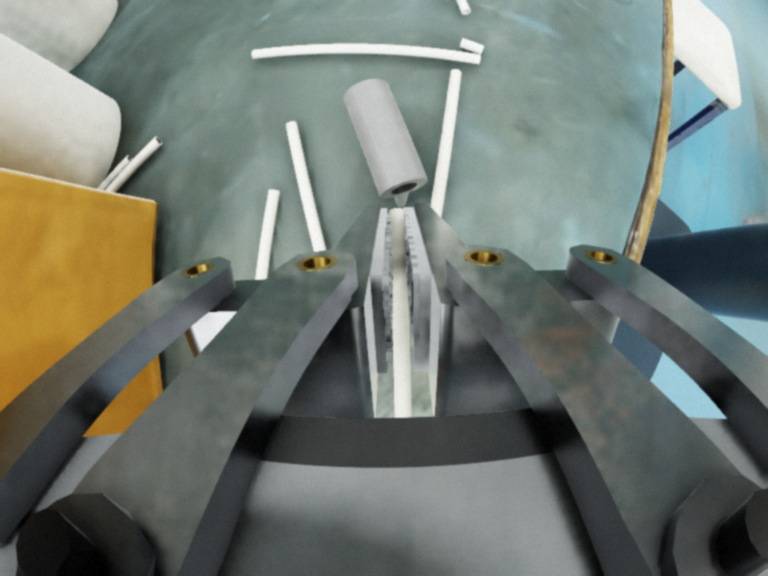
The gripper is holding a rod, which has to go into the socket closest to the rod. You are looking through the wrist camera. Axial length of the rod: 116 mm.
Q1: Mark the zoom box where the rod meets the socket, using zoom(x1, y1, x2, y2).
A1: zoom(320, 150, 490, 320)
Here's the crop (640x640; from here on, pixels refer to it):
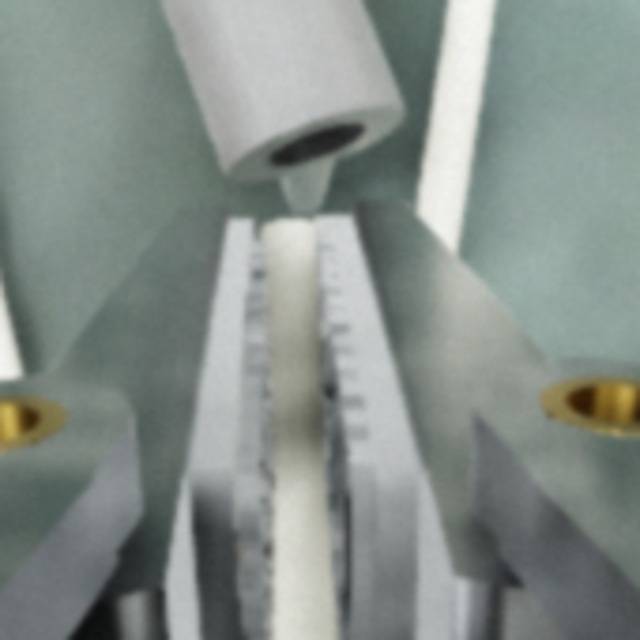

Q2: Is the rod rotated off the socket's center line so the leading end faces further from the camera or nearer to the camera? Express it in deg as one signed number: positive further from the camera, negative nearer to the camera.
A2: +10

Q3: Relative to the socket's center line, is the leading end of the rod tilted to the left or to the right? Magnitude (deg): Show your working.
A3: Leading end at (290, 228)
30 mm back along its center line: (302, 571)
If it were straight, that would be at (404, 552)
The difference has a component of 98.9 px to the left
At about 11.7 px/mm, that's 98.9 / 11.7 = 8.5 mm
Its rear end leans asin(8.5 / 30) = 16° that way, so its leading end points to the right
=> right, 16 deg

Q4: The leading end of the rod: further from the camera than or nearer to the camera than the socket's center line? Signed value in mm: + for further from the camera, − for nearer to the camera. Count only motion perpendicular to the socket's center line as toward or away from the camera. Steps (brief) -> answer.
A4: Leading end at (290, 228), socket at (316, 145)
Gap along the axis ≈ 6.9 mm
Pushed straight in, it lands at (264, 157)
Its miss has a component of 6.3 px nearer to the camera
Scale that way ≈ 2.66 px/mm
Offset = 6.3 / 2.66 = 2.4 mm
=> -2.4

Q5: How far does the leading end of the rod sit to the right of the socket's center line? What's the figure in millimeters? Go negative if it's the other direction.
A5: -4.7

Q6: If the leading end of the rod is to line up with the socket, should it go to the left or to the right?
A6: right

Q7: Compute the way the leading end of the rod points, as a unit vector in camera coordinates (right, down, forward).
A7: [-0.03, -0.99, 0.11]
